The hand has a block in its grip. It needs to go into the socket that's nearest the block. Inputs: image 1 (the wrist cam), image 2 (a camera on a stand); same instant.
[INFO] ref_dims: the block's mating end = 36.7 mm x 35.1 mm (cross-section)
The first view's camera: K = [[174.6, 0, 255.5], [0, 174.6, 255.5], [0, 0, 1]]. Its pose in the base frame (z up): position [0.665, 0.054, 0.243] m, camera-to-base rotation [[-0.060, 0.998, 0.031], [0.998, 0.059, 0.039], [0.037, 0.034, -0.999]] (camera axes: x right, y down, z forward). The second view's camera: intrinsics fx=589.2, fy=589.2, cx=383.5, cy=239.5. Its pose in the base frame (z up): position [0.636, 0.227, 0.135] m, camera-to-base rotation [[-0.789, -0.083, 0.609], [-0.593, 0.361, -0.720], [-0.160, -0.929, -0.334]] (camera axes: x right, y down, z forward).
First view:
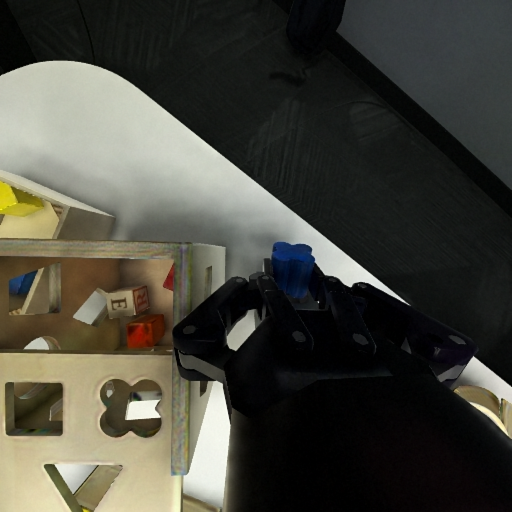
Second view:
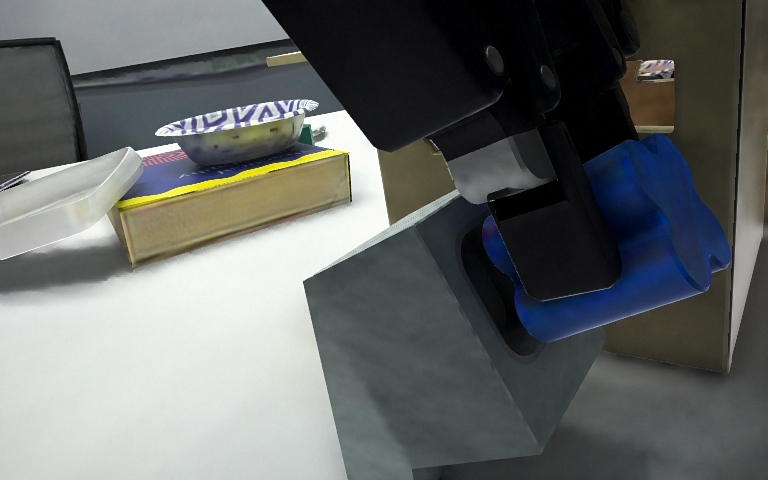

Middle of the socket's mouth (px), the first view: [286, 290]
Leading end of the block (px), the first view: [287, 285]
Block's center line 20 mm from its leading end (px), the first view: [289, 269]
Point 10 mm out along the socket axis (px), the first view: [287, 282]
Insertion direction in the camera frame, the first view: [-0.04, 0.89, 0.46]
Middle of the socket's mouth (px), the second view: [515, 277]
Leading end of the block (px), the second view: [535, 268]
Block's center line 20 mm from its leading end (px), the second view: [602, 239]
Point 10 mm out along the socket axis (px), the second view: [546, 265]
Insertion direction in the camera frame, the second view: [-0.66, 0.34, 0.67]
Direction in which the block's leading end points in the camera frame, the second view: [-0.64, 0.38, 0.67]
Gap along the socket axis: 0.67 cm
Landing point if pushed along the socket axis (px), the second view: [515, 276]
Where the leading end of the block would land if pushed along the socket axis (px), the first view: [286, 290]
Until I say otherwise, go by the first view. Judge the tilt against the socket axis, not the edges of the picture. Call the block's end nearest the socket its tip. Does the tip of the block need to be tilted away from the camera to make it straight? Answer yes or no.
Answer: no
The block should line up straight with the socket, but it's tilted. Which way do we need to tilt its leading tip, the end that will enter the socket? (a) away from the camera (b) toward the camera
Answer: b
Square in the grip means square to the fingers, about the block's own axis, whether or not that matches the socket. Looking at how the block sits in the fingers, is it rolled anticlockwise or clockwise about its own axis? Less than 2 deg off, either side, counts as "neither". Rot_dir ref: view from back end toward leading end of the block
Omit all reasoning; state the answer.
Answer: Clockwise
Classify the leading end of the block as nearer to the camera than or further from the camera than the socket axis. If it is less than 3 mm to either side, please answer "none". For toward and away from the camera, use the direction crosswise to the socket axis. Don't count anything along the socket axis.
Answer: none
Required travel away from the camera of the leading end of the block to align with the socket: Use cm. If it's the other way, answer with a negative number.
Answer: +0.03
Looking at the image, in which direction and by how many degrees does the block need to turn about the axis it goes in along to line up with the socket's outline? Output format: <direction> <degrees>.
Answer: counterclockwise 10
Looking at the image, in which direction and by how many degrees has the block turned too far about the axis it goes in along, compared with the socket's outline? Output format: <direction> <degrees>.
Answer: clockwise 10
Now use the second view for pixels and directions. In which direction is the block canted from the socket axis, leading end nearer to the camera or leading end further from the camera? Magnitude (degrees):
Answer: 1 deg further
